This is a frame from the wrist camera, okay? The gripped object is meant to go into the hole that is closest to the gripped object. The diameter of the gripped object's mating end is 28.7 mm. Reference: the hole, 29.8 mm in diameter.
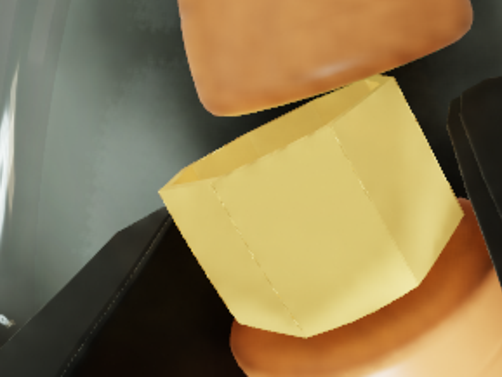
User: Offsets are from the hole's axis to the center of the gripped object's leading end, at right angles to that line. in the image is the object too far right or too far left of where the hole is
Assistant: too far left
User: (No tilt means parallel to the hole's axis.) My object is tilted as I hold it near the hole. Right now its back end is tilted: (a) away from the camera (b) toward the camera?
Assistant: a
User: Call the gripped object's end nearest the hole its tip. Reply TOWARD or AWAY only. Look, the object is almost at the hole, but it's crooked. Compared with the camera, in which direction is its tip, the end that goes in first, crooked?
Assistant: TOWARD
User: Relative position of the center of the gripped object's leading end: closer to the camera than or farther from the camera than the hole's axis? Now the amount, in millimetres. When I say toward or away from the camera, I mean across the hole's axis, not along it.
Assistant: Hard to tell from this view: somewhere between 11 mm closer and 0 mm. A closer look or another angle would help.
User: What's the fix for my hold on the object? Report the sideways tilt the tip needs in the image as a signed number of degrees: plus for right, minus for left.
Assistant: 9.9°
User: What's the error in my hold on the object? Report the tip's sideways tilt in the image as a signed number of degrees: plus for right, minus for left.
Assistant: -9.9°
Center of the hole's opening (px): [343, 78]
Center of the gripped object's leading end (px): [275, 130]
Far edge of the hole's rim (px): [335, 78]
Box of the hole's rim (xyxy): [230, 38, 457, 115]
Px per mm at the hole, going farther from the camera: 0.7
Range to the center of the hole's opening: 5.7 cm
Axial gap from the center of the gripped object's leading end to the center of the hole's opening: 3 mm
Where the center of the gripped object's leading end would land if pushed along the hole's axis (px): [267, 104]
